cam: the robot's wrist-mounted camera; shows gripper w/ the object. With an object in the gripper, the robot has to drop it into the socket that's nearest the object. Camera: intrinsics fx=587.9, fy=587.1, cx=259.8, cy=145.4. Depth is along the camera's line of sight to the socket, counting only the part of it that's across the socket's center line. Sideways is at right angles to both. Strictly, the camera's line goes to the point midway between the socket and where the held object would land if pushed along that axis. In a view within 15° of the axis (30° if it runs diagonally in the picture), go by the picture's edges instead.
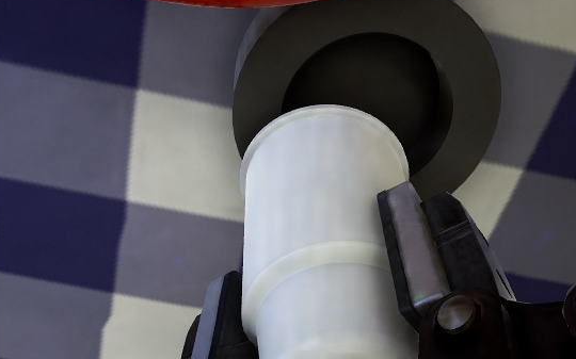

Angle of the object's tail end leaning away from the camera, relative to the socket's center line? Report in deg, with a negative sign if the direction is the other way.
3.7
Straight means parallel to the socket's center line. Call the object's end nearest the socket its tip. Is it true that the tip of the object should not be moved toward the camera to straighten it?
Yes
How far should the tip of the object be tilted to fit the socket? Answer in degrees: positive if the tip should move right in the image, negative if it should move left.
-3.9°
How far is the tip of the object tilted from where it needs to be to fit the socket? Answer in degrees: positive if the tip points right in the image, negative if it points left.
+3.9°
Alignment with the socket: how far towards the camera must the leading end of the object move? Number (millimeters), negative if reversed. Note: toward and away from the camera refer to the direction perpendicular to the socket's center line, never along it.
11.2
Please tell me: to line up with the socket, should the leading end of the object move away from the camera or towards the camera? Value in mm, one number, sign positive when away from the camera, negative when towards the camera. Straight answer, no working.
-11.2
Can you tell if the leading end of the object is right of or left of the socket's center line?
left
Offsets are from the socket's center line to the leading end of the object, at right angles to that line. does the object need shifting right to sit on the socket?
yes
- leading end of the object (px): (323, 176)
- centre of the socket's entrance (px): (366, 117)
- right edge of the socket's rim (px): (451, 88)
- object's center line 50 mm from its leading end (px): (340, 314)
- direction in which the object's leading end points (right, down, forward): [0.02, -0.50, 0.86]
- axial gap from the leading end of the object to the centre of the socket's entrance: 3.7 mm
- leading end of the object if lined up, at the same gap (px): (369, 122)
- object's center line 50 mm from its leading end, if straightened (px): (352, 298)
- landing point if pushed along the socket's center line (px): (321, 170)
